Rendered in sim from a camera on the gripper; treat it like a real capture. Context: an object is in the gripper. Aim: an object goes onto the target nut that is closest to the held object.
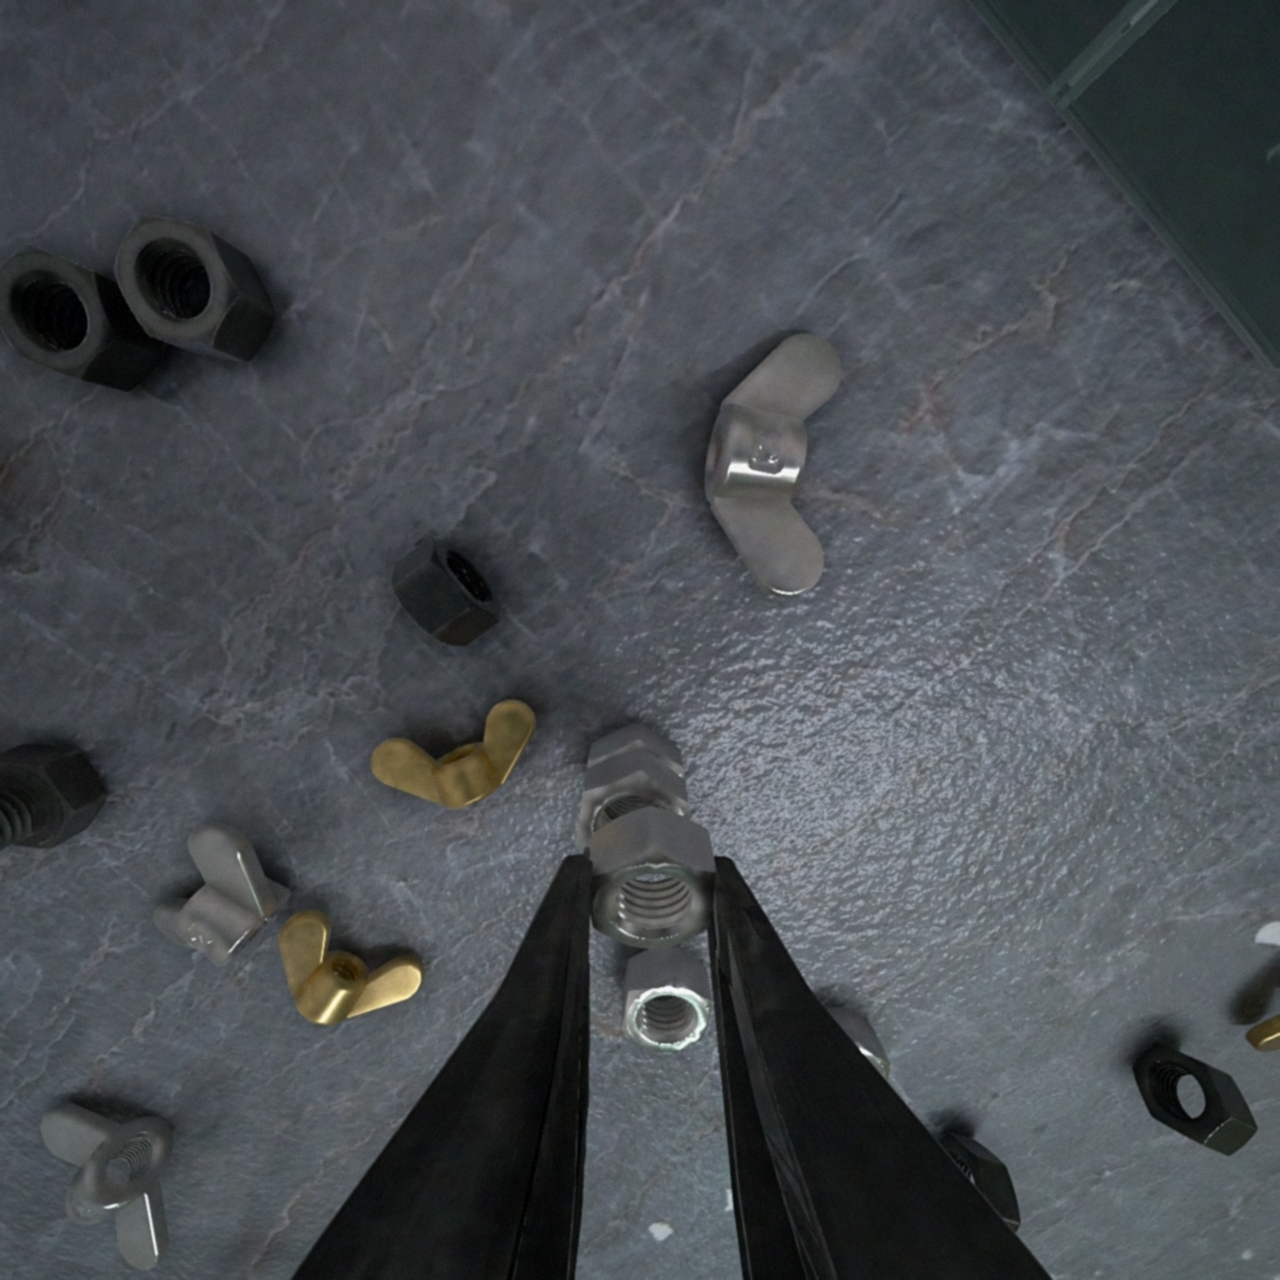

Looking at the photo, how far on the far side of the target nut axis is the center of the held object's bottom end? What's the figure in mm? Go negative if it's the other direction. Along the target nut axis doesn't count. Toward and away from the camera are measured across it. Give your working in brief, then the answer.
Leading end at [651, 851], target nut at [631, 828]
Gap along the axis ≈ 5.4 mm
Pushed straight on, it lands at [650, 835]
Its miss has a component of 7.5 px to the far side
Scale that way ≈ 4.05 px/mm
Offset = 7.5 / 4.05 = 1.9 mm
Answer: +1.9
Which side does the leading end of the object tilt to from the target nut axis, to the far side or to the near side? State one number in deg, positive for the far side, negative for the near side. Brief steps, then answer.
If it were straight, the object would be seen about 37° from end-on
It's seen about 47° from end-on
Its back end leans 47 - 37 = 10° to the far side, so its leading end points to the near side
Answer: -10
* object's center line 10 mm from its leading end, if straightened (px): [652, 886]
